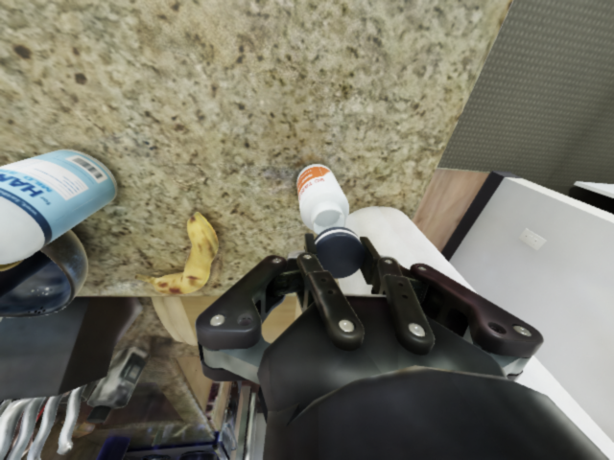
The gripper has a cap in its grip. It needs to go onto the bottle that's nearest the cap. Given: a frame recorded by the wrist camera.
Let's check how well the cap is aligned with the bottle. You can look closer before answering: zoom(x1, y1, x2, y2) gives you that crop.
zoom(290, 180, 390, 280)
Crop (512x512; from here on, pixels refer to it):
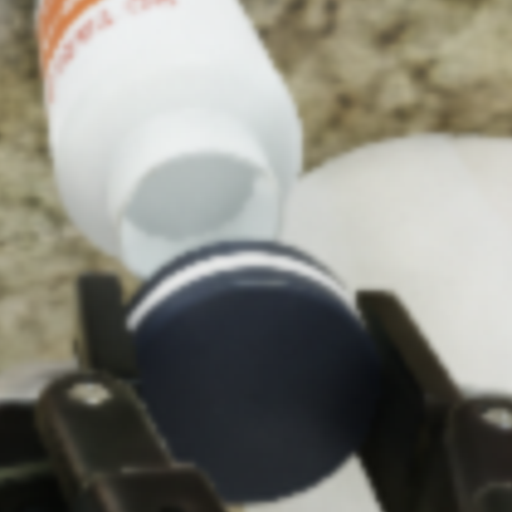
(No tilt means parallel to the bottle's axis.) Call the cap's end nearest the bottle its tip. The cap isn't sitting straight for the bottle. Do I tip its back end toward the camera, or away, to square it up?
Away
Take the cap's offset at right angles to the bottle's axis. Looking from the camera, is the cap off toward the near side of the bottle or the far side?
Far side
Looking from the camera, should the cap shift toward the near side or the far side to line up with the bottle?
Near side
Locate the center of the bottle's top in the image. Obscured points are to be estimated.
(199, 225)
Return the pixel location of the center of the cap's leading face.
(236, 351)
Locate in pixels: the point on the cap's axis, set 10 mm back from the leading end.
(246, 385)
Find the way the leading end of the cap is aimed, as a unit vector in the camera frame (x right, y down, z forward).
[-0.02, -0.44, 0.90]
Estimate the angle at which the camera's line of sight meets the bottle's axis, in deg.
35
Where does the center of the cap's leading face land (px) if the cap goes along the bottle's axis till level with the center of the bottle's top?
(199, 235)
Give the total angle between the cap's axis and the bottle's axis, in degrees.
10
